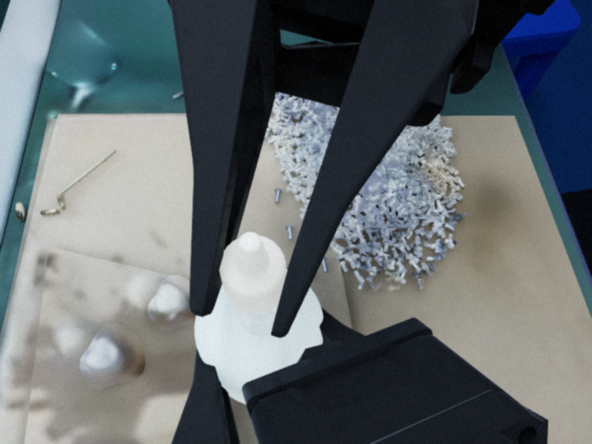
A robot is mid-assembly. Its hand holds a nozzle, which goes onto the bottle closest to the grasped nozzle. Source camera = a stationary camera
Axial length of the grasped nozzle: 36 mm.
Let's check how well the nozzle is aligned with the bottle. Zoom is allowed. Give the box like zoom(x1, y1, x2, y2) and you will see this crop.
zoom(150, 200, 330, 380)
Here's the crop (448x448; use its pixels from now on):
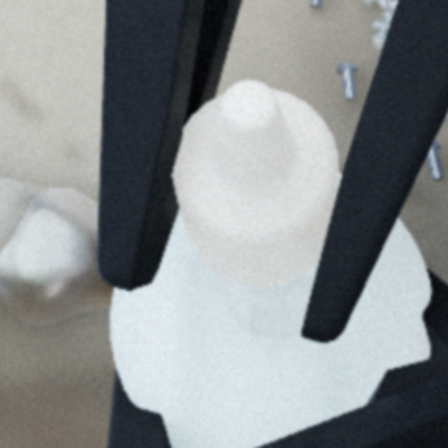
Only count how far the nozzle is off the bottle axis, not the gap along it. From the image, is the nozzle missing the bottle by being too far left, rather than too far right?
Yes
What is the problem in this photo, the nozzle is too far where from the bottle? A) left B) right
A
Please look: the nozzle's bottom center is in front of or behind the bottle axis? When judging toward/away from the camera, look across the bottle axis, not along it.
Behind
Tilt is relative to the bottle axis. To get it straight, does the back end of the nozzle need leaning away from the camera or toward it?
Away from the camera
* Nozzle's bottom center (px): [261, 211]
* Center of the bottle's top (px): [274, 255]
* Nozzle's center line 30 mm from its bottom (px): [258, 133]
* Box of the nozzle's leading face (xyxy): [184, 139, 336, 287]
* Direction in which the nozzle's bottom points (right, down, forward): [-0.08, 0.36, 0.93]
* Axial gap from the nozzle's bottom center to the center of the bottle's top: 1.07 cm
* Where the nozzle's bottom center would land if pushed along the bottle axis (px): [261, 240]
